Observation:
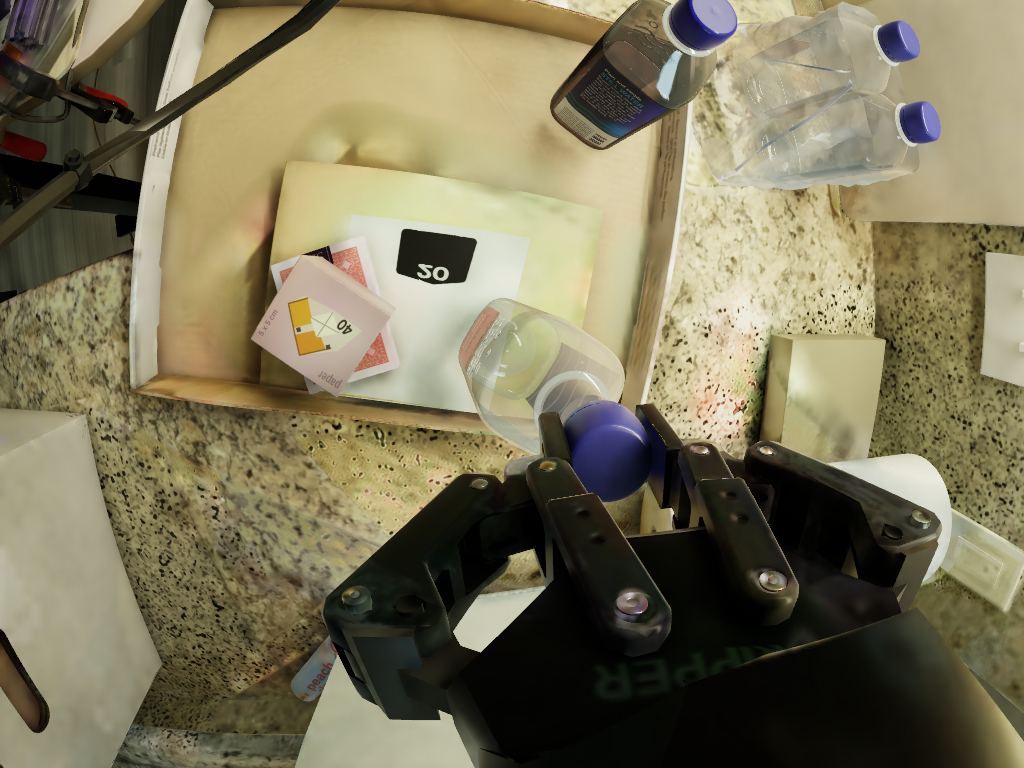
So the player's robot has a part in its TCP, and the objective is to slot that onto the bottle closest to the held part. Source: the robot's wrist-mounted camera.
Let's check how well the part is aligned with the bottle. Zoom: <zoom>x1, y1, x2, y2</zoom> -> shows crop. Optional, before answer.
<zoom>530, 370, 660, 500</zoom>
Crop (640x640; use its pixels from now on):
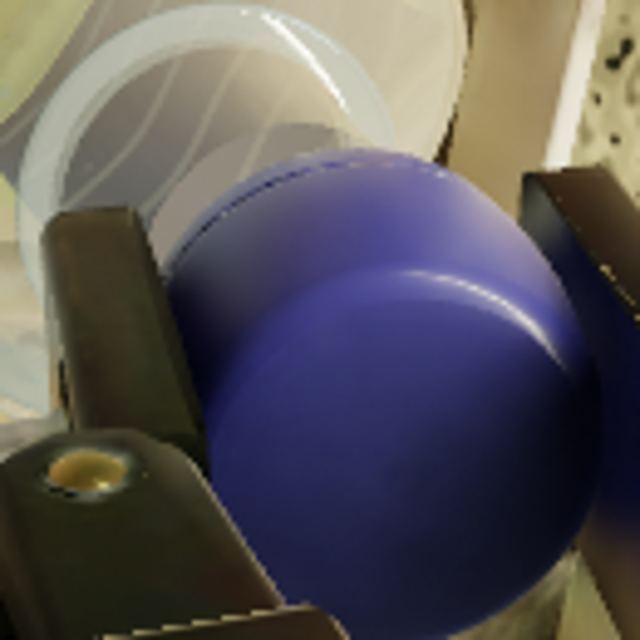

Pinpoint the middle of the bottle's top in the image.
(285, 270)

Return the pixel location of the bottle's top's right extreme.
(427, 260)

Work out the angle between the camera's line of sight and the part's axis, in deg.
27.7°

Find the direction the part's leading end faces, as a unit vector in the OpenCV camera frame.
[-0.01, -0.33, 0.95]

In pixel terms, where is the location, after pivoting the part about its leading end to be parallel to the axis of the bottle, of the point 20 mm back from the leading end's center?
(446, 436)

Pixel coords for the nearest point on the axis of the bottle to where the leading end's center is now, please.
(330, 314)

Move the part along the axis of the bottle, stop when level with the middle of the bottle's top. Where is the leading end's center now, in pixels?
(294, 287)

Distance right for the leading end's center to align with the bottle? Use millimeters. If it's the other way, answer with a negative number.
-0.8

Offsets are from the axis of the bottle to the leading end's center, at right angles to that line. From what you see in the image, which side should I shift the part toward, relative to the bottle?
The left

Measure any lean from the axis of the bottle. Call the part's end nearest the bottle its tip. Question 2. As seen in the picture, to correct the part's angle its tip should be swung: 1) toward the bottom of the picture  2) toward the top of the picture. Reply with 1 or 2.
1

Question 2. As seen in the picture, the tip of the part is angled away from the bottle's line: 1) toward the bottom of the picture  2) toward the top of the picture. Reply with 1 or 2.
2

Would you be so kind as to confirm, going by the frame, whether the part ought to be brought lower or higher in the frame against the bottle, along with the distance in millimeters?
Higher, 1.4 mm

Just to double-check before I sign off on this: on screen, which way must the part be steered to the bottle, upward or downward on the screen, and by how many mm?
Upward, 1.4 mm

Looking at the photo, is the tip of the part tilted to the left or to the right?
To the right.
